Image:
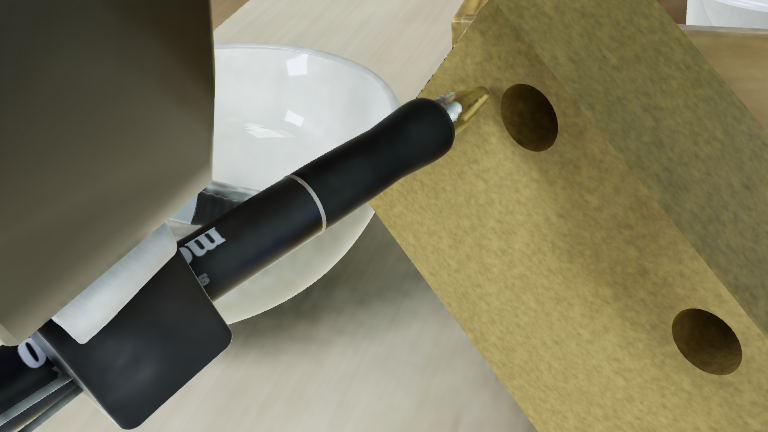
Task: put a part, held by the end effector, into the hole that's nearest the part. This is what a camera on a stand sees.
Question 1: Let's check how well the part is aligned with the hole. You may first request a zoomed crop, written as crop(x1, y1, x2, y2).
crop(230, 0, 600, 370)
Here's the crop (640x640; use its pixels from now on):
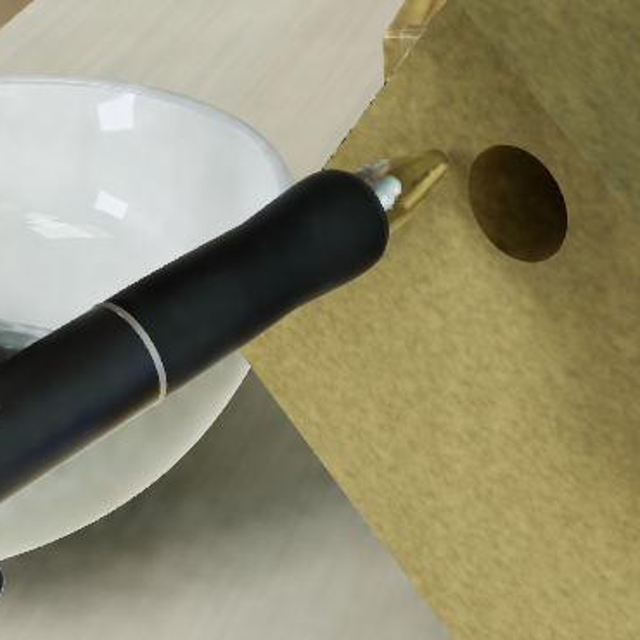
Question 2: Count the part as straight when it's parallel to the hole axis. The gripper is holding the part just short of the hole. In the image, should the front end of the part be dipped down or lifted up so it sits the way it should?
down
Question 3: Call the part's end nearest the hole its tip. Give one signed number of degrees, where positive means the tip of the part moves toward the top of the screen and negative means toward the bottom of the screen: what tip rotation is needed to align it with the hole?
-3
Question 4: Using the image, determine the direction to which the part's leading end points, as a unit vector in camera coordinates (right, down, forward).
[0.72, -0.48, 0.50]
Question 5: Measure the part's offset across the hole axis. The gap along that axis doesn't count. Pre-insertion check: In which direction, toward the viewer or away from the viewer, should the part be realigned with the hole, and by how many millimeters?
Toward the viewer, 5.0 mm
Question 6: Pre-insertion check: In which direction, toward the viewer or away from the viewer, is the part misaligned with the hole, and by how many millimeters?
Away from the viewer, 5.0 mm
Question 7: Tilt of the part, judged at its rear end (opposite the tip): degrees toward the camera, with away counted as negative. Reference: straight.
-3°
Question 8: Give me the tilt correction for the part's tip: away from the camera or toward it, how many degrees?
Away from the camera, 3°
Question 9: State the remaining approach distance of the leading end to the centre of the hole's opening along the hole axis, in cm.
0.21 cm
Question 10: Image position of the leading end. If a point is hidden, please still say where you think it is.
[440, 159]
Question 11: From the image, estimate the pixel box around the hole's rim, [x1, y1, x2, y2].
[467, 144, 567, 262]
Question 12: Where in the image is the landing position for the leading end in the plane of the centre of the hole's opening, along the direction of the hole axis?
[452, 153]
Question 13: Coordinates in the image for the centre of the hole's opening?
[516, 204]
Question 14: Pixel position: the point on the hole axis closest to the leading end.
[504, 211]
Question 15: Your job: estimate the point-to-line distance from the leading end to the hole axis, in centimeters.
0.99 cm
